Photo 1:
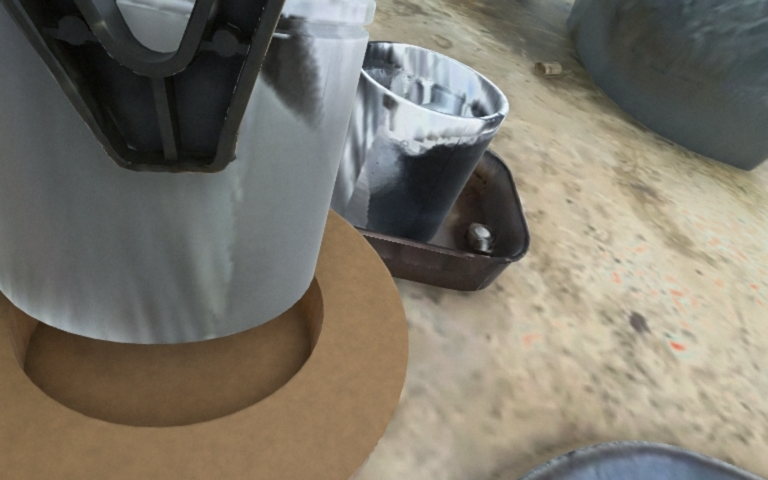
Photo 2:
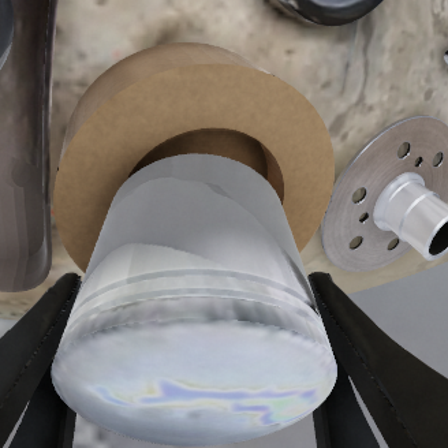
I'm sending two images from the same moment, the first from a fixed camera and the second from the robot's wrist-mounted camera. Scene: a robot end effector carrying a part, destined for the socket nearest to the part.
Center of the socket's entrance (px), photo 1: (183, 296)
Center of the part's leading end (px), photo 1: (172, 250)
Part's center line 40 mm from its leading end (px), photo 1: (178, 51)
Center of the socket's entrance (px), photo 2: (205, 209)
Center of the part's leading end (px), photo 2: (196, 233)
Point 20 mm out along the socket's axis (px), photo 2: (221, 244)
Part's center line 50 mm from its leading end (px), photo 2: (198, 361)
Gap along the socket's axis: 8.5 mm
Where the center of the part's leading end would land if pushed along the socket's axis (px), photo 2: (190, 218)
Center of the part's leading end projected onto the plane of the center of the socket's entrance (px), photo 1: (172, 277)
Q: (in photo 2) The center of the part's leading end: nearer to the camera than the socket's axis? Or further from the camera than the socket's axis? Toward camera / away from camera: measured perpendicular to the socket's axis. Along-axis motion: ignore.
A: Further
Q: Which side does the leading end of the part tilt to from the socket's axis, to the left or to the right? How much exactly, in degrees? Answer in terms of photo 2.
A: Right, 12.0 degrees
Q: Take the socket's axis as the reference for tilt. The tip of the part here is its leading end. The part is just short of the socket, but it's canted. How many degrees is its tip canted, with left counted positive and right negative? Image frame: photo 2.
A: -12.0°
